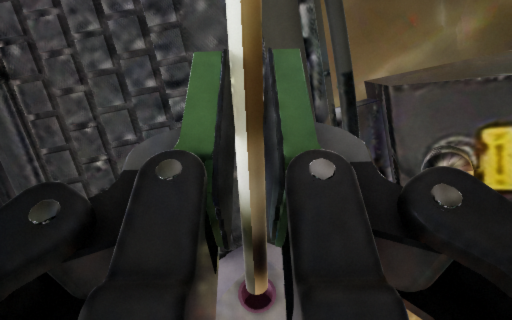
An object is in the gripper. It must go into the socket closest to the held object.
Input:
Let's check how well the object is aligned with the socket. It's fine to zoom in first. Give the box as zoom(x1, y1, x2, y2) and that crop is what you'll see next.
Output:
zoom(190, 190, 320, 320)
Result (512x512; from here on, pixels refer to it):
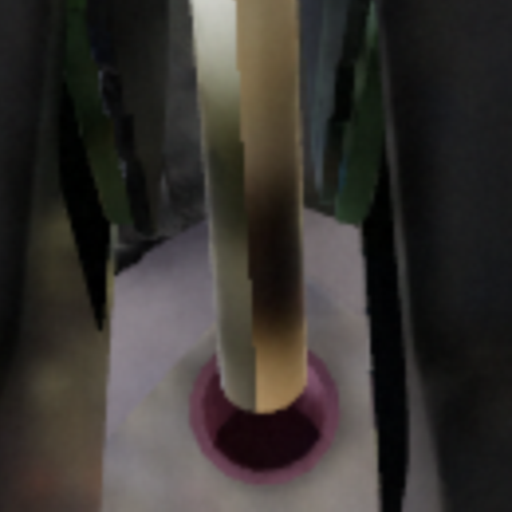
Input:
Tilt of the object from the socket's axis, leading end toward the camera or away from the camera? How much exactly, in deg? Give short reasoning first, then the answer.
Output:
Leading end at (263, 376)
30 mm back along its center line: (252, 151)
If it were straight, that would be at (253, 231)
The difference has a component of 87.2 px away from the camera
At about 10.06 px/mm, that's 87.2 / 10.06 = 8.7 mm
Its rear end leans asin(8.7 / 30) = 17° that way, so its leading end points toward the camera
Answer: 17° toward
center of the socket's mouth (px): (264, 406)
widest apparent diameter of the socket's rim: 126 px
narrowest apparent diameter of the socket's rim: 123 px
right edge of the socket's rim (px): (327, 401)
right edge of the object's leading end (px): (307, 373)
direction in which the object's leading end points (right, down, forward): [0.03, 0.87, 0.50]
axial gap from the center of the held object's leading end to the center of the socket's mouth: 7.8 mm
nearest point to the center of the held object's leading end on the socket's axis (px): (262, 376)
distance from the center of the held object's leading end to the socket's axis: 0.2 mm
